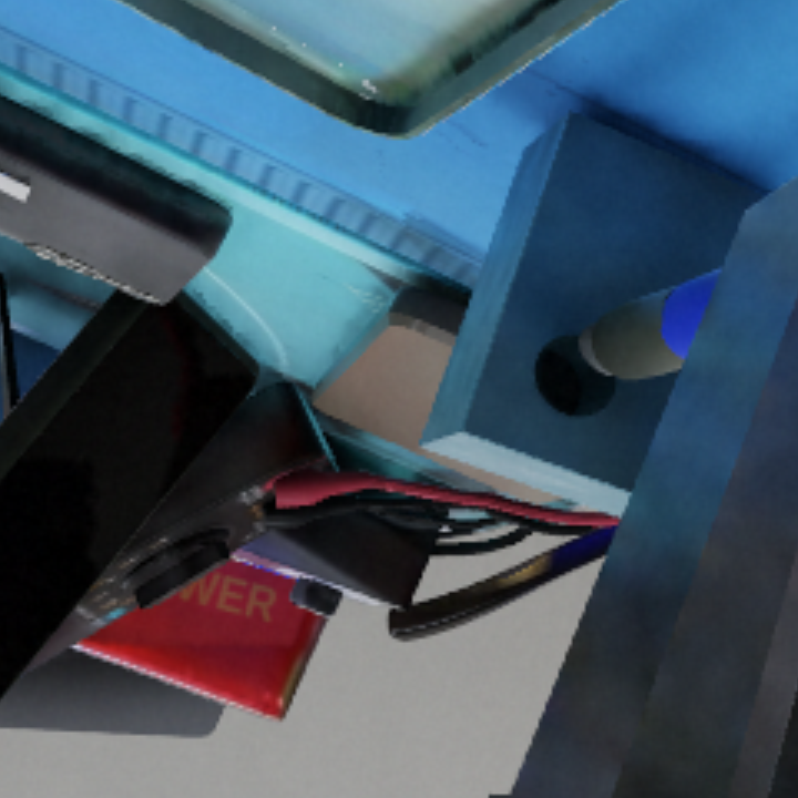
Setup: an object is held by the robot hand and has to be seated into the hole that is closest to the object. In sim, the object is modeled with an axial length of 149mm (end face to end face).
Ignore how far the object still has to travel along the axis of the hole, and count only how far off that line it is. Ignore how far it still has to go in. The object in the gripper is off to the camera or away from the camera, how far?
Away from the camera, 4.0 mm.
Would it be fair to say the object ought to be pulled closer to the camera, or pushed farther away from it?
pulled
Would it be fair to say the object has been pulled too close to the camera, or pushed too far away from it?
pushed
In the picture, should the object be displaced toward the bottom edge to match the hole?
Yes
